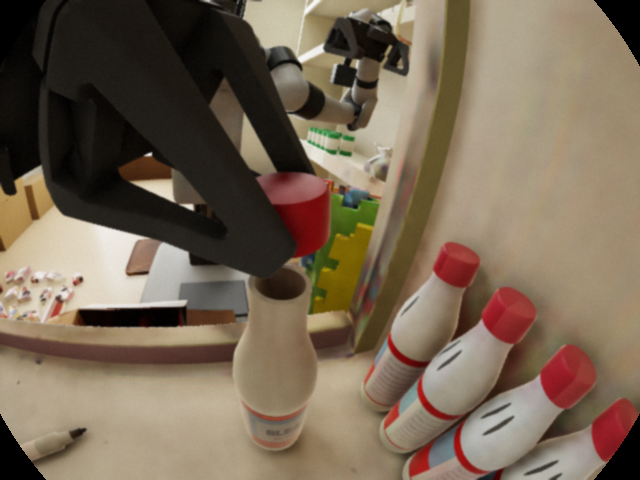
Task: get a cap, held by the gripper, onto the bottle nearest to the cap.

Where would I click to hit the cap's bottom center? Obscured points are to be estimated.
(286, 231)
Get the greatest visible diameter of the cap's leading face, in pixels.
87
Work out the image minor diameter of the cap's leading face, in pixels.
47
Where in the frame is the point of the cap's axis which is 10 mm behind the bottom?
(284, 200)
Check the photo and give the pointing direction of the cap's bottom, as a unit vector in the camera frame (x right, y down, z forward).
[-0.03, 0.82, 0.57]
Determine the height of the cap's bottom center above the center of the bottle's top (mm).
18.8
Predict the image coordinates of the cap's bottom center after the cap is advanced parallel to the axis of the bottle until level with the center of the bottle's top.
(281, 282)
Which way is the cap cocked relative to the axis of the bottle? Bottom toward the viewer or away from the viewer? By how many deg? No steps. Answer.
6° away
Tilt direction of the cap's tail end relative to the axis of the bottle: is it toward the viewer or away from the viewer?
toward
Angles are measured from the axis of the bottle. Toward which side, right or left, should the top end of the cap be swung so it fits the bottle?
right
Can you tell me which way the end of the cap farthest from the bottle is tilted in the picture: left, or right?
Left
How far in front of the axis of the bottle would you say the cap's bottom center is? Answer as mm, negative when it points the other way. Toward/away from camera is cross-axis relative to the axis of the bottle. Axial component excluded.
0.0
